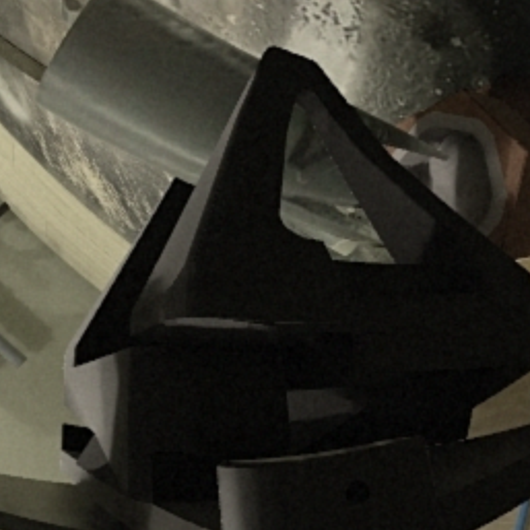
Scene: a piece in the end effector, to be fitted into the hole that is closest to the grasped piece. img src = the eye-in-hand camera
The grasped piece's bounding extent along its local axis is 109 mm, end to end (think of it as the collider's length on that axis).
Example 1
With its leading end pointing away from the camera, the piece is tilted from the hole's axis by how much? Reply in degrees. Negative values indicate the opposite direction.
-8
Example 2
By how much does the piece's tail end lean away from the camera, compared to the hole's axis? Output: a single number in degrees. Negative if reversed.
8
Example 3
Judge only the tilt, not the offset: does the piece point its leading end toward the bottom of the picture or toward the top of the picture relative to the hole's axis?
down
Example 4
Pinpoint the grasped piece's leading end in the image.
[411, 199]
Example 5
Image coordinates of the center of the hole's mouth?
[438, 187]
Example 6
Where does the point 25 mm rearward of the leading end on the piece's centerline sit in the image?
[347, 175]
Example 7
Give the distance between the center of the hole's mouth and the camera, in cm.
16.0 cm
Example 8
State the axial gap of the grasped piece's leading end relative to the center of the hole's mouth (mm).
11.9 mm
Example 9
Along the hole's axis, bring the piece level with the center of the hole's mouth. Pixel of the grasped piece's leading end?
[436, 200]
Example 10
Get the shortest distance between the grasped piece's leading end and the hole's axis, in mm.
4.4 mm
